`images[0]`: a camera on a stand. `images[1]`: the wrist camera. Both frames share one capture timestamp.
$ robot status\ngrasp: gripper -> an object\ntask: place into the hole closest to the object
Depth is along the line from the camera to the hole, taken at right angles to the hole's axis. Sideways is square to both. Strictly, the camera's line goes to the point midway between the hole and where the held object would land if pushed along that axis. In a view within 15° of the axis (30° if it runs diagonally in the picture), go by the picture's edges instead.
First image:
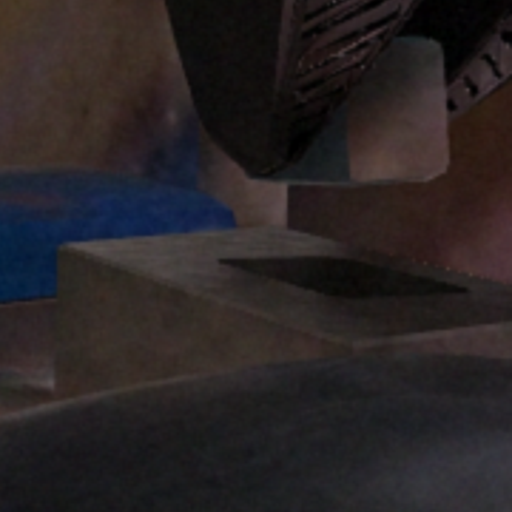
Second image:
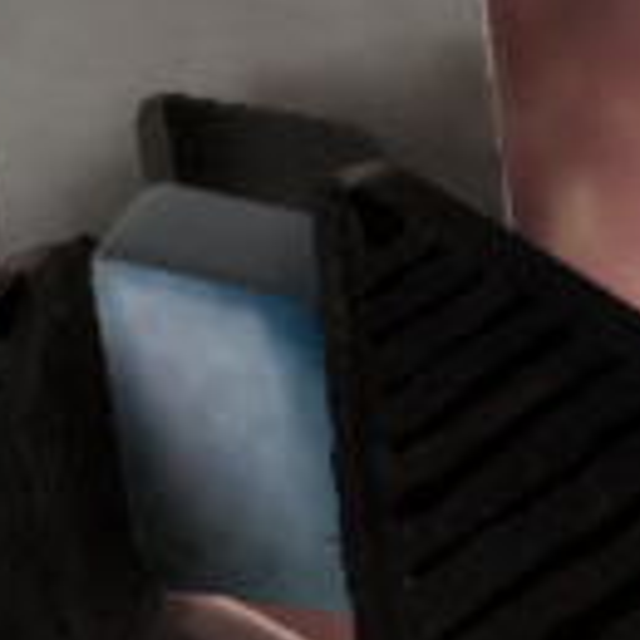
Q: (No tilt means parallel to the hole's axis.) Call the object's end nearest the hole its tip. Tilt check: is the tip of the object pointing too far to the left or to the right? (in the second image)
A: right

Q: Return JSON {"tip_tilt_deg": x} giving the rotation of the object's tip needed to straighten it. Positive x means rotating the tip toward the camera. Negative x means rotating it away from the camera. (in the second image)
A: {"tip_tilt_deg": 6}

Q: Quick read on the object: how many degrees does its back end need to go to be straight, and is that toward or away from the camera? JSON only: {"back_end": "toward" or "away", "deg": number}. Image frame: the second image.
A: {"back_end": "away", "deg": 6}

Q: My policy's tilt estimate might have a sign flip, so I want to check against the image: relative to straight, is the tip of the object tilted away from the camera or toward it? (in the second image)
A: The tip is tilted away from the camera.
